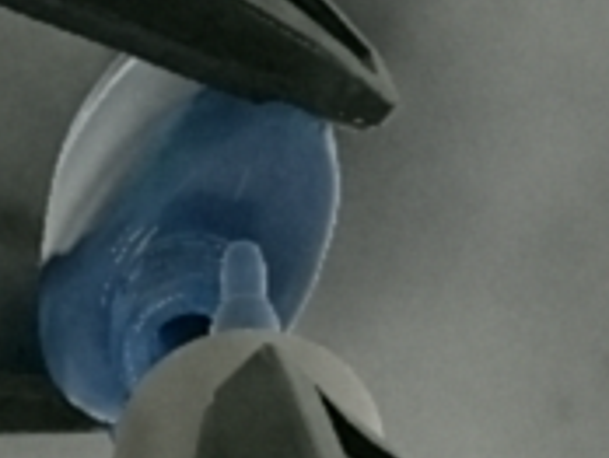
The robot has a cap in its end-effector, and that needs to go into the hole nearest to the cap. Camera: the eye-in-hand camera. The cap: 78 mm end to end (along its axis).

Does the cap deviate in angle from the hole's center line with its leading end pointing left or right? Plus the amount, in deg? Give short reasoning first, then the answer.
Leading end at [242, 250]
10 mm back along its center line: [244, 301]
If it were straight, that would be at [245, 301]
The difference has a component of 1.6 px left
At about 14.01 px/mm, that's 1.6 / 14.01 = 0.1 mm
Its back end leans asin(0.1 / 10) = 1° that way, so its leading end points right
Final answer: right, 1°

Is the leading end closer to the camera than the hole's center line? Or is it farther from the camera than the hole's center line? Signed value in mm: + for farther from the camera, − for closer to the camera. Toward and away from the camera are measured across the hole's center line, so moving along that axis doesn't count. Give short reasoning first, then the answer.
Leading end at [242, 250], hole at [192, 352]
Gap along the axis ≈ 2.1 mm
Pushed straight in, it lands at [241, 240]
Its miss has a component of 109.6 px closer to the camera
Scale that way ≈ 12.15 px/mm
Offset = 109.6 / 12.15 = 9.0 mm
Final answer: -9.0

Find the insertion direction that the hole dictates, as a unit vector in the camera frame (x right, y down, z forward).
[-0.10, -0.24, 0.97]

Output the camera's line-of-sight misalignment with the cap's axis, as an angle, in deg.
21°

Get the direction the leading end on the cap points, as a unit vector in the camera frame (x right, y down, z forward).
[-0.09, -0.23, 0.97]

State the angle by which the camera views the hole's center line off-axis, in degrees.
24°

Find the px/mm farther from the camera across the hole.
12.0
